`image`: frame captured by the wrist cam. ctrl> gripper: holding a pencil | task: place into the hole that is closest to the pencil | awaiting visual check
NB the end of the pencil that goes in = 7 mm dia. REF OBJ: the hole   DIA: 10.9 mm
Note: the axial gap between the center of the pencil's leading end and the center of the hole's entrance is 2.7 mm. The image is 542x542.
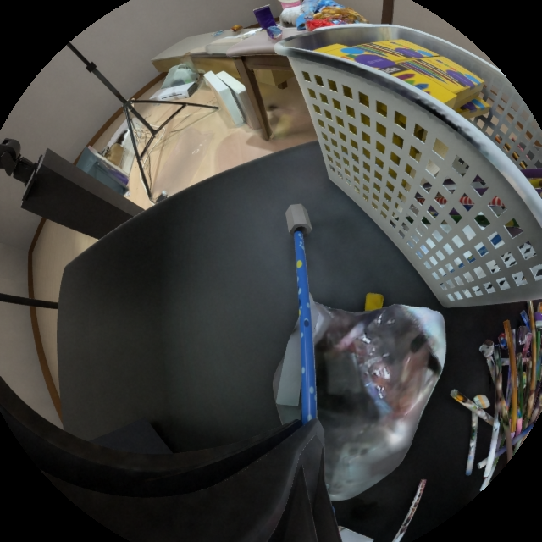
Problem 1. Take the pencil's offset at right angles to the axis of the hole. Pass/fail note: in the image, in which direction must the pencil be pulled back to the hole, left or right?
Right
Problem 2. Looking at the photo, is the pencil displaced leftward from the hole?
Yes
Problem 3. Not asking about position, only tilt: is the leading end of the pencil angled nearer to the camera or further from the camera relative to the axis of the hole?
Further
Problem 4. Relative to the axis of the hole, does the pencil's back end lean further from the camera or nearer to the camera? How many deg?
Nearer, 9 degrees
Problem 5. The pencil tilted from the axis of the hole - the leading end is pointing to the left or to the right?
Right
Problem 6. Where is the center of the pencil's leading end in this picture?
(298,234)
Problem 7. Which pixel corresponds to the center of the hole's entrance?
(300,231)
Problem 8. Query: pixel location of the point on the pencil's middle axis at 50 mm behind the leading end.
(302,283)
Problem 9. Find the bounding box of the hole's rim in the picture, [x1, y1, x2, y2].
[294, 226, 307, 235]
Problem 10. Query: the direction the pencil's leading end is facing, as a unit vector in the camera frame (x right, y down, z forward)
[0.03, -0.75, 0.66]
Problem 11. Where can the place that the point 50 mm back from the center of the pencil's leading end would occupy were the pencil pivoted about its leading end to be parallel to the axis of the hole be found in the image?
(308,288)
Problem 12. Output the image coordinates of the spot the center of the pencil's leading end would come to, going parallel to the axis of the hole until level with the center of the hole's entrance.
(297,232)
